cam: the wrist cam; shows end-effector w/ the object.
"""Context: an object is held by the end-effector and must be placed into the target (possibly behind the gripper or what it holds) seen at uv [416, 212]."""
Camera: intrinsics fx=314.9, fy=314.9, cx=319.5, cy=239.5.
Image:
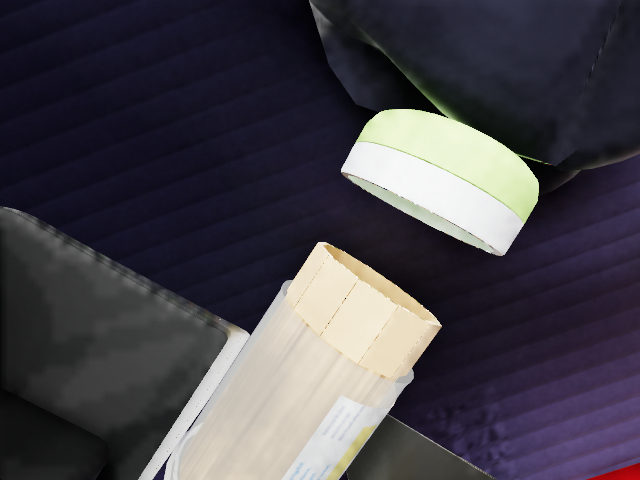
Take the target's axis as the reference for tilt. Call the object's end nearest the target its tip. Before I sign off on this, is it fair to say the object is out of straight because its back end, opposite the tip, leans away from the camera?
No
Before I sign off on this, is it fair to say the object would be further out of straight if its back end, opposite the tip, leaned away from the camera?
No
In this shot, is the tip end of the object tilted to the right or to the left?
It's tilted to the right.
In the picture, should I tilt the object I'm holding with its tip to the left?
Yes
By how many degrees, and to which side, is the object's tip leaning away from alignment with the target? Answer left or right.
4 degrees, right
